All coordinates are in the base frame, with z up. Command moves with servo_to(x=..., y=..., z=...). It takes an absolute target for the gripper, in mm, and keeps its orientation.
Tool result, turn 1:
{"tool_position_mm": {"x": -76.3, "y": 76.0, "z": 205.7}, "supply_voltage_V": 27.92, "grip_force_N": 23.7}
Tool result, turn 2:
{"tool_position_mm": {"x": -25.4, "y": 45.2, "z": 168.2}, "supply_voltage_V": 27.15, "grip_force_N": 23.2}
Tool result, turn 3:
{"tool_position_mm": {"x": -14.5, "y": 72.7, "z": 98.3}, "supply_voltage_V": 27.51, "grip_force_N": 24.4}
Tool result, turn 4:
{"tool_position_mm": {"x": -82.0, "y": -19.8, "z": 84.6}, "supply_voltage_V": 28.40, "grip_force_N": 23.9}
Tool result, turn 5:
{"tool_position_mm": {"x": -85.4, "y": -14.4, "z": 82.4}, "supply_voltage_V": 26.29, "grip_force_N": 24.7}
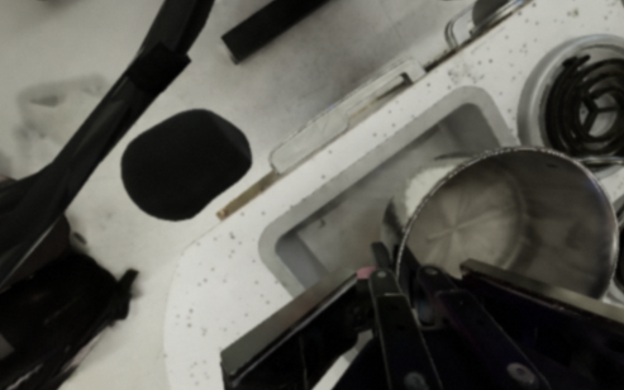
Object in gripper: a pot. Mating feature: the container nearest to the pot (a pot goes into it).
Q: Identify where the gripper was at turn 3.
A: {"x": -14.5, "y": 72.7, "z": 98.3}
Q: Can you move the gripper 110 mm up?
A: servo_to(x=-85.4, y=-14.4, z=192.4)
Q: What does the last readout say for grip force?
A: 24.7 N
